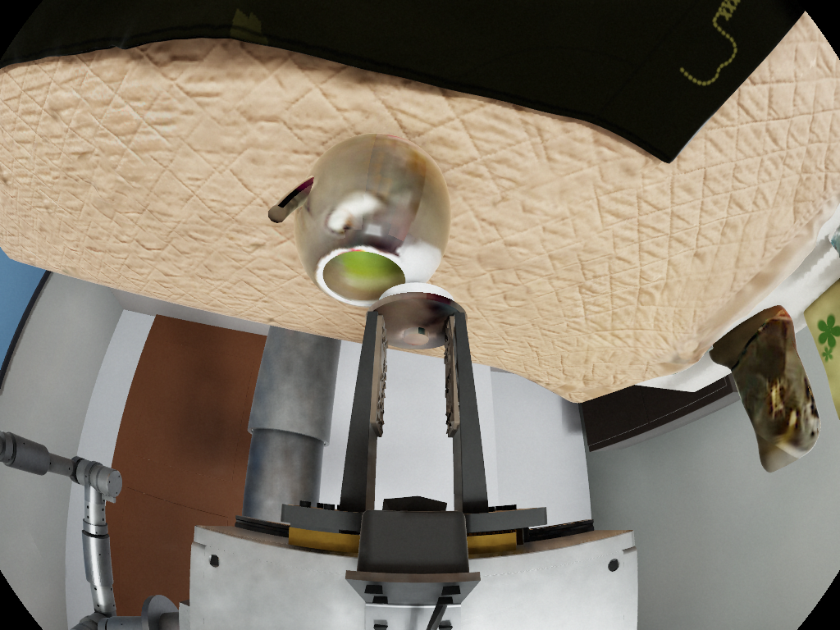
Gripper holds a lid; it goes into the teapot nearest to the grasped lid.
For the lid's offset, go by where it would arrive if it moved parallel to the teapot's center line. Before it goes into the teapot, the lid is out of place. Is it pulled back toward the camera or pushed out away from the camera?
Pushed out
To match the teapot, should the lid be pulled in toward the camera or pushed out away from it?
Pulled in
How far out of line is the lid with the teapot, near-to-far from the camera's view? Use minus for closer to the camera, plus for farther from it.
+2.4 mm
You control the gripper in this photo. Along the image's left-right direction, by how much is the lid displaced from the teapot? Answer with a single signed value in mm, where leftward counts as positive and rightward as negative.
-25.5 mm
